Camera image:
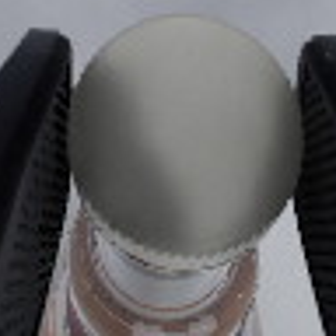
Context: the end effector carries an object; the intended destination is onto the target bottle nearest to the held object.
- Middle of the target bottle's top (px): (170, 200)
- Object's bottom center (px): (180, 151)
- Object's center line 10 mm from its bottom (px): (183, 134)
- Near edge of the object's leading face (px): (162, 272)
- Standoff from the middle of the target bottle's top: 28 mm
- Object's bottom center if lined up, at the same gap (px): (181, 126)
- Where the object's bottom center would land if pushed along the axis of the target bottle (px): (169, 224)

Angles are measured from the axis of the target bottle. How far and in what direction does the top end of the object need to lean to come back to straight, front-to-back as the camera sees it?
12° away from the camera

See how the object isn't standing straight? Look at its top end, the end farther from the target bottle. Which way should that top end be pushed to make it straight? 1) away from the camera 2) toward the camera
1

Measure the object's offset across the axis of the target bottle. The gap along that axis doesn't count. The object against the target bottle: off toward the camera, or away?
toward the camera

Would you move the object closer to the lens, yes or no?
No
